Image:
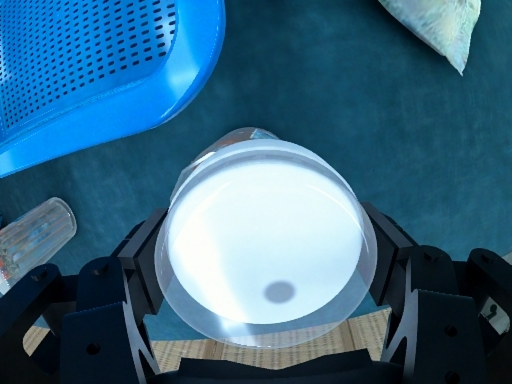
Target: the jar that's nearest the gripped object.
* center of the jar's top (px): (232, 216)
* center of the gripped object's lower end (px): (263, 228)
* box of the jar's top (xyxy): [170, 151, 299, 269]
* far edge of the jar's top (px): (221, 267)
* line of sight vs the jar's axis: 28 deg
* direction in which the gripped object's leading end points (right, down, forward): [-0.01, -0.34, 0.94]
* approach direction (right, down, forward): [0.09, -0.36, 0.93]
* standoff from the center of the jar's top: 16.9 mm
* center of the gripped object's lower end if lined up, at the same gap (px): (225, 235)
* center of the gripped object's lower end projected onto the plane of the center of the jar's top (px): (266, 209)

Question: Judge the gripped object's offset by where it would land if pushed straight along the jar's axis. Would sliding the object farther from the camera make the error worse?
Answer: No

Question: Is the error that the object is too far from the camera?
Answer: No

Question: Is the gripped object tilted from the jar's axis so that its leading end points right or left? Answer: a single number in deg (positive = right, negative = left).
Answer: -5

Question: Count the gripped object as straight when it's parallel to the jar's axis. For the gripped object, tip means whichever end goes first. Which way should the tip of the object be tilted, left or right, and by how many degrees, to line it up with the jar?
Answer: Right, 5 degrees

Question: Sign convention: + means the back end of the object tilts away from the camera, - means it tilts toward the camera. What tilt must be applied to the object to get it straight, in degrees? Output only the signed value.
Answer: +2

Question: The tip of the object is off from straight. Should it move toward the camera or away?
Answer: toward
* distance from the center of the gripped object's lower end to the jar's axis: 15.9 mm
